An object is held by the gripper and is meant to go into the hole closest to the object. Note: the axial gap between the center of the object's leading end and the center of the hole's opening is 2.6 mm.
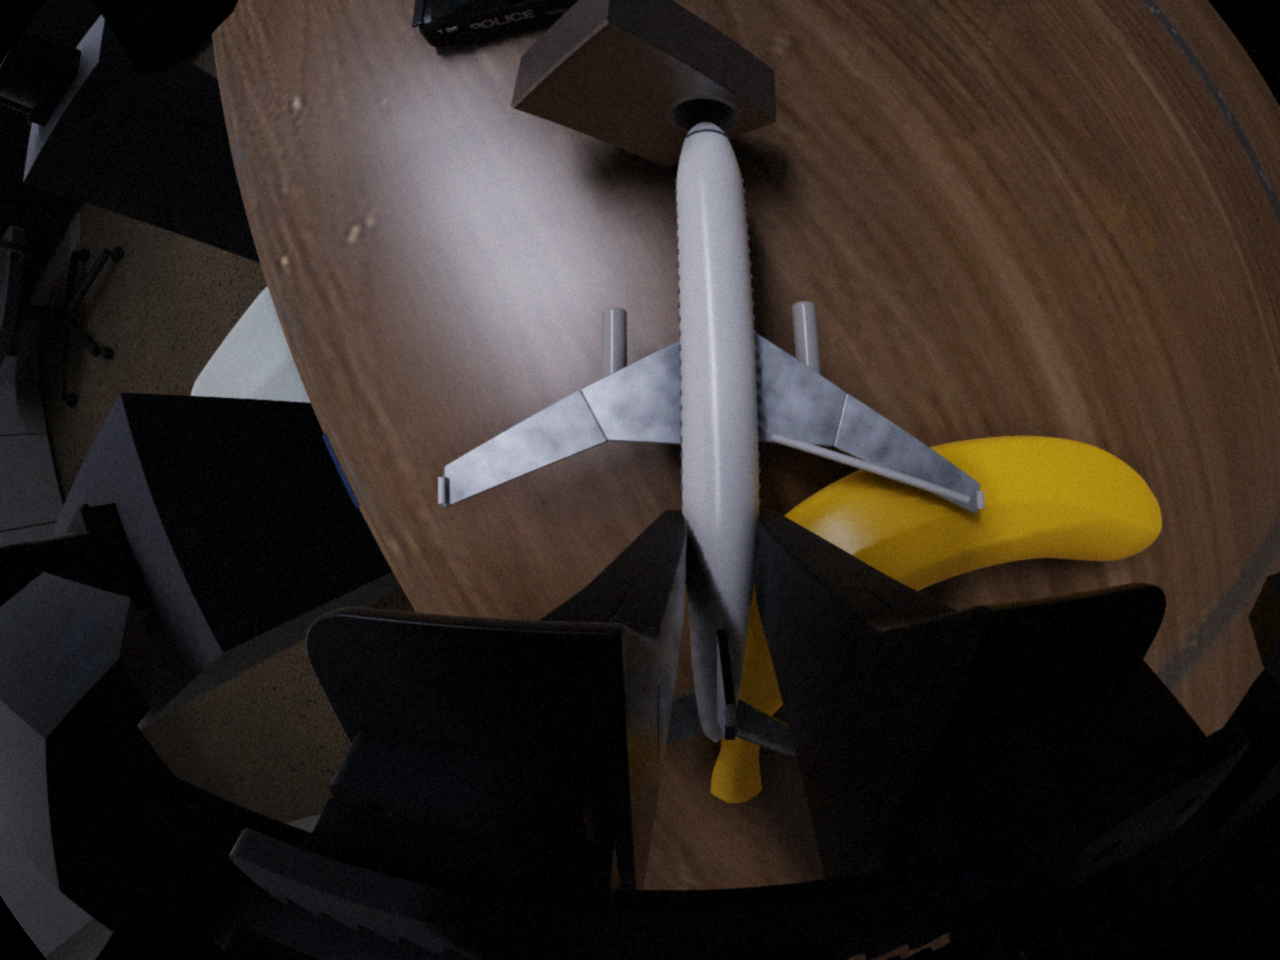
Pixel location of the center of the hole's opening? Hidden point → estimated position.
(704, 116)
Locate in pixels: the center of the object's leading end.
(705, 125)
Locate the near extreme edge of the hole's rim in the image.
(704, 98)
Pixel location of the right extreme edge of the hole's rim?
(737, 118)
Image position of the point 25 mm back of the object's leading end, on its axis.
(711, 206)
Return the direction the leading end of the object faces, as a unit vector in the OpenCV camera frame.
[-0.01, -1.00, 0.02]
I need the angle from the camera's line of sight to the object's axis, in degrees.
50
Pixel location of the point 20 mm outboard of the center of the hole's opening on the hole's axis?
(702, 183)
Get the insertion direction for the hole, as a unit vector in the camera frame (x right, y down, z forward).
[0.06, -0.99, -0.09]
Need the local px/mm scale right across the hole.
4.1
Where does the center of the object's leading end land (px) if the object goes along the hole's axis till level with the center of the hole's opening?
(705, 117)
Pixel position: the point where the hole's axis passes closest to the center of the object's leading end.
(704, 124)
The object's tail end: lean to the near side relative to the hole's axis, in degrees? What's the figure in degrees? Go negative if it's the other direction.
6
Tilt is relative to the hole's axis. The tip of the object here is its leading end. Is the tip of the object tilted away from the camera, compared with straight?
Yes
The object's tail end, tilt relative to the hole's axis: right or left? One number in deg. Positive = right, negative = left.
5
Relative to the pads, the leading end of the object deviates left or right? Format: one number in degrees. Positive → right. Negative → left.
-1
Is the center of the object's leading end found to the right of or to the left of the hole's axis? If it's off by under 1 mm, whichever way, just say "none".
none
